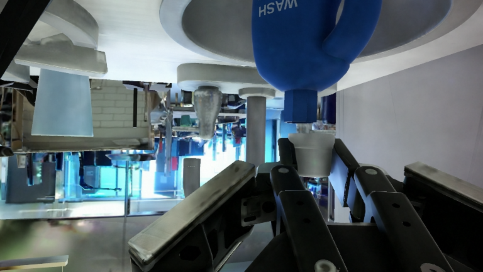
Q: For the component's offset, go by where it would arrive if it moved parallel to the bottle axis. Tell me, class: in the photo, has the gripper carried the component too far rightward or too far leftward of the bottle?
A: It has carried it too far rightward.
